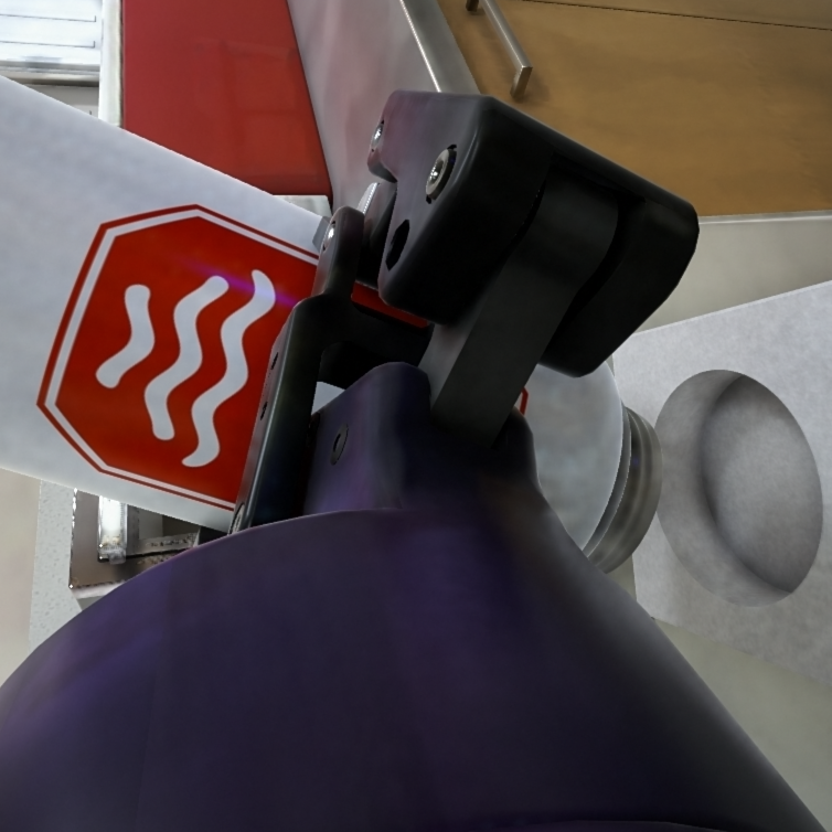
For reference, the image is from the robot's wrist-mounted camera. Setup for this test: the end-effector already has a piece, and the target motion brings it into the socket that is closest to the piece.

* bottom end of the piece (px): (602,493)
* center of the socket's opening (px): (722,486)
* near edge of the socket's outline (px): (818,474)
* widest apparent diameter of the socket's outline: 241 px
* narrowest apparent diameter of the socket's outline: 166 px
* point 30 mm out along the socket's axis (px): (644,496)
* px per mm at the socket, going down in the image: 3.1
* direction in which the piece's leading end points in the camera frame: [0.90, 0.33, 0.29]
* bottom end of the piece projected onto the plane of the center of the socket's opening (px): (701,480)

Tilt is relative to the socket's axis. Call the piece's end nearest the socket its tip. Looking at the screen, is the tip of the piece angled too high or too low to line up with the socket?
Too low

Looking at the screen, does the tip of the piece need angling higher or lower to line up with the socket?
Higher

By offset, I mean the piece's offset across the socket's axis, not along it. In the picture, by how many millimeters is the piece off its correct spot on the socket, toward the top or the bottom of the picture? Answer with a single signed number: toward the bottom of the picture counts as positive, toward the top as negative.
-2.7 mm

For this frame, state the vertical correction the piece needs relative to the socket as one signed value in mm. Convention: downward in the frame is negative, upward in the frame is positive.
-2.7 mm

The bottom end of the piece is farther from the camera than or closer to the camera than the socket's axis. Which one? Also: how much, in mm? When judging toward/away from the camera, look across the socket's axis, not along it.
9.6 mm farther

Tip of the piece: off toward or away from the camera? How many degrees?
Away, 6°

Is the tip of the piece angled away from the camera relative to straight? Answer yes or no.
yes
